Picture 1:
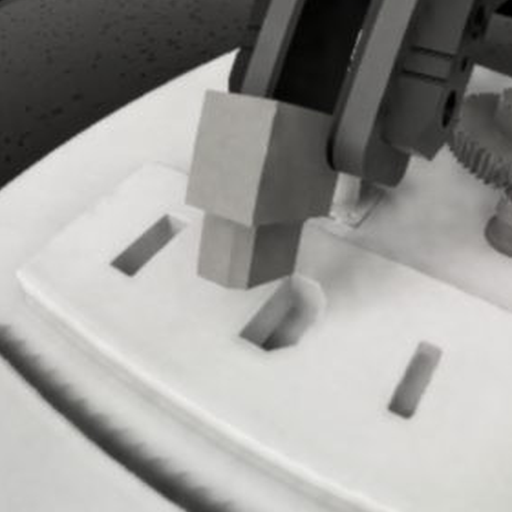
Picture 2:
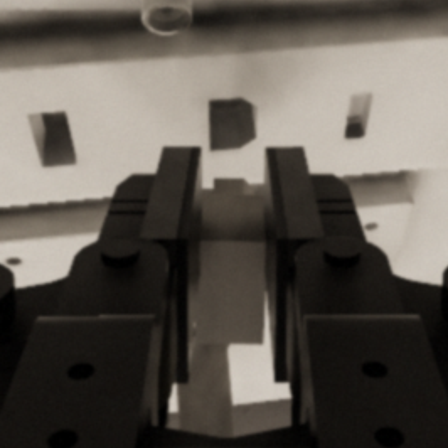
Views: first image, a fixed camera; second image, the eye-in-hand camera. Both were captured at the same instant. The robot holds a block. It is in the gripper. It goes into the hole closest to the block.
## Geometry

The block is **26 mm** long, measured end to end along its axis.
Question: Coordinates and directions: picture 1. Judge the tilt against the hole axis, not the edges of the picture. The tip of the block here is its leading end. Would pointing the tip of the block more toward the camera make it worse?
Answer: Yes
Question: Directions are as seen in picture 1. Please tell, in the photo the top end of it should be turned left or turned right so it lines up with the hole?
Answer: left
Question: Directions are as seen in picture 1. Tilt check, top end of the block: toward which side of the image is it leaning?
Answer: Right
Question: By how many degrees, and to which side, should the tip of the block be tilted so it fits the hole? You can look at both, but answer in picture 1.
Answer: 13° to the right
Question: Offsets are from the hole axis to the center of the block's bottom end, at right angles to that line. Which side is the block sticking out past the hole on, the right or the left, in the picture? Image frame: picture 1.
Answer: left
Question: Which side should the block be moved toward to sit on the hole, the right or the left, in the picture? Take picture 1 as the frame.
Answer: right
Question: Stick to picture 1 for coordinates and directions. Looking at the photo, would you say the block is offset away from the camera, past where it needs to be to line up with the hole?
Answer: No
